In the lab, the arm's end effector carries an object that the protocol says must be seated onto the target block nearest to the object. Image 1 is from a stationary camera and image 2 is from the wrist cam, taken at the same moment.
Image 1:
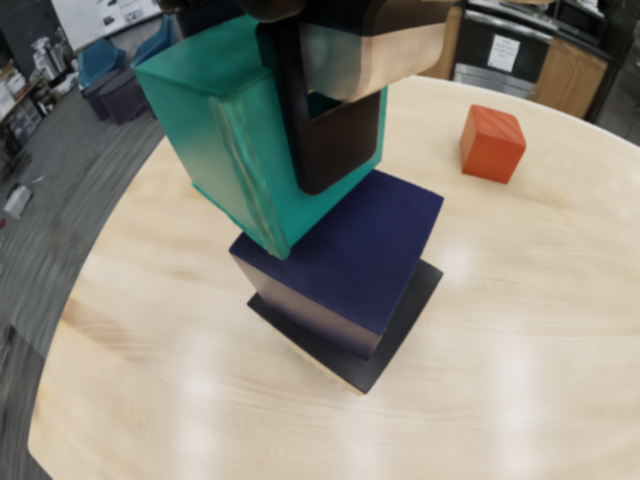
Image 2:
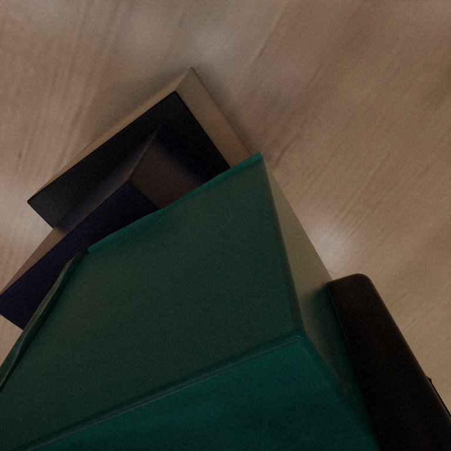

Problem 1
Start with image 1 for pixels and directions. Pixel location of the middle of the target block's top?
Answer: [342, 220]
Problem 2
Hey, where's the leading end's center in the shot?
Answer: [282, 172]
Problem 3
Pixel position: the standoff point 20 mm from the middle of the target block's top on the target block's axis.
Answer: [340, 171]
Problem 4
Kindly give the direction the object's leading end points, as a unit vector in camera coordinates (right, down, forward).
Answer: [0.08, 0.52, 0.85]
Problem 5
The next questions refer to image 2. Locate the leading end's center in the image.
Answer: [216, 290]
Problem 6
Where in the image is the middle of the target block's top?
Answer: [133, 315]
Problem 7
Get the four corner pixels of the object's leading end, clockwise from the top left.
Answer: [64, 258], [258, 149], [356, 320], [186, 390]
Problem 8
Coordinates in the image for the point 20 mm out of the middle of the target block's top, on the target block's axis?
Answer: [112, 383]
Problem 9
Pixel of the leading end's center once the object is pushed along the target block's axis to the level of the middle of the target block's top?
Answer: [216, 274]
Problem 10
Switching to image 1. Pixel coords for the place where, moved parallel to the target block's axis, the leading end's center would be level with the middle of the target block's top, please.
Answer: [285, 184]
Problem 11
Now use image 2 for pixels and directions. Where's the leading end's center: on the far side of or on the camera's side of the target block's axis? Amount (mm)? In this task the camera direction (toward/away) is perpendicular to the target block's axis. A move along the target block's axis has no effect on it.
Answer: Camera's side, 16.1 mm
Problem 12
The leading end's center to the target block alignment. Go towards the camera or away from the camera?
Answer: Away
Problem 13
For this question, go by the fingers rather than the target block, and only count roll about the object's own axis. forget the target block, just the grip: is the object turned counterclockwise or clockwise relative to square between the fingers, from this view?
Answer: counterclockwise
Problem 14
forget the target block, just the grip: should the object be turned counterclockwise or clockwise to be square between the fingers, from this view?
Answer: clockwise
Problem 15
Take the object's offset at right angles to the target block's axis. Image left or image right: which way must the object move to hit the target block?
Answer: Image left
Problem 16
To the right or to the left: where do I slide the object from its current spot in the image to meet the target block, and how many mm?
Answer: To the left, 17.3 mm
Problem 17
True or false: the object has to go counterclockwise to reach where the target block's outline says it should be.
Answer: True.
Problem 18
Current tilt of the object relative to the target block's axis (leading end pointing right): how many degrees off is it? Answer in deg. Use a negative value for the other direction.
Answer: 0
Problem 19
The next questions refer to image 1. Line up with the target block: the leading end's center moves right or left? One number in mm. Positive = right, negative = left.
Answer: +15.4
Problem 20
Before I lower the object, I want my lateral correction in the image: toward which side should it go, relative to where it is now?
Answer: The right.
